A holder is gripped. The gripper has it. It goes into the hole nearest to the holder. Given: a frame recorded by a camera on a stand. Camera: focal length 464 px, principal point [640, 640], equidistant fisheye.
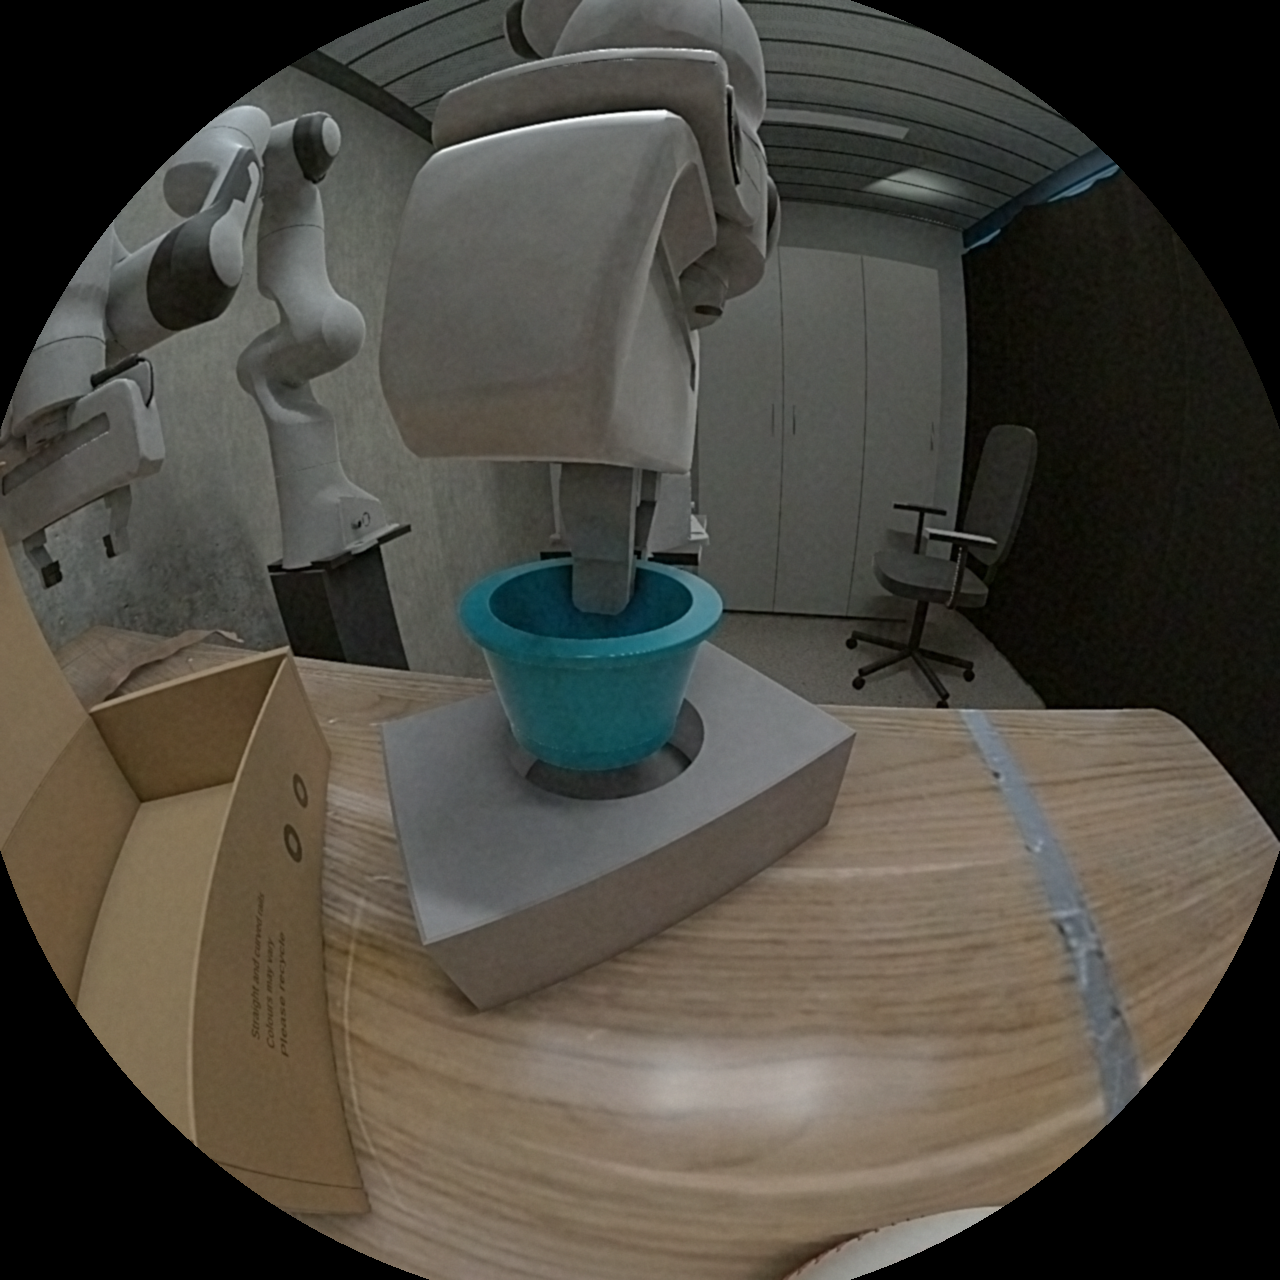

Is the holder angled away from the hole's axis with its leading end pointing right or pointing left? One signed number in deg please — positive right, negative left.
-4
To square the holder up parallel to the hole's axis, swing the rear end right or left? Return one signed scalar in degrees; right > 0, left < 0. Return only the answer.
-4
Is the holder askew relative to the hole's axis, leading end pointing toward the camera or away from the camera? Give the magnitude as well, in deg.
Away, 1 degree
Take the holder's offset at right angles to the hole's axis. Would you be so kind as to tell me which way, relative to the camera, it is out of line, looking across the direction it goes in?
Away from the camera
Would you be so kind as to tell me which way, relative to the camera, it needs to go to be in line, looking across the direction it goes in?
Toward the camera
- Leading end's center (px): [592, 714]
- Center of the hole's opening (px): [604, 729]
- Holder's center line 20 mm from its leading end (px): [591, 662]
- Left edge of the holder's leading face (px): [511, 717]
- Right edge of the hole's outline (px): [701, 718]
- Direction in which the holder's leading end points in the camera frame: [-0.03, 0.89, 0.45]
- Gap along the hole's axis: 3 mm
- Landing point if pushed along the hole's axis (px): [593, 722]
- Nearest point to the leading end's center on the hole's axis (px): [603, 721]
